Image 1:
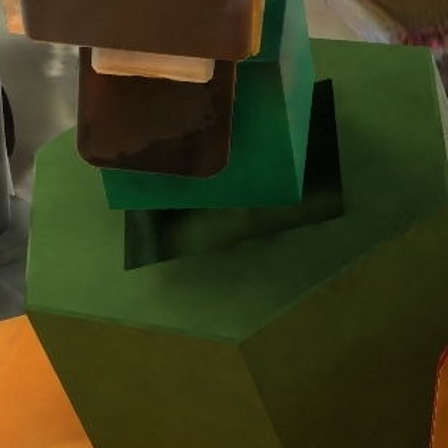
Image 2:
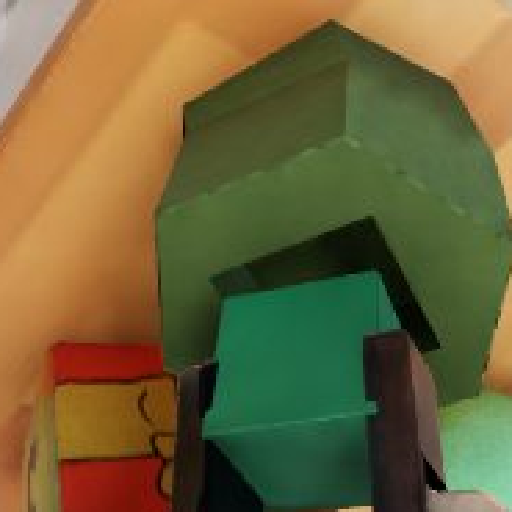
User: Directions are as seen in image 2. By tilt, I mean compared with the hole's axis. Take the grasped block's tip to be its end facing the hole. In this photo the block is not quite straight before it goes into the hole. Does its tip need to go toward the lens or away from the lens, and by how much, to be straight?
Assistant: Away from the lens, 11°
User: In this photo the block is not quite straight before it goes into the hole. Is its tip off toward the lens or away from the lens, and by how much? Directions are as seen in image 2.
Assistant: Toward the lens, 11°
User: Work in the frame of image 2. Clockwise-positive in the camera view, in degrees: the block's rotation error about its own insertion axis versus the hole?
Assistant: 8°
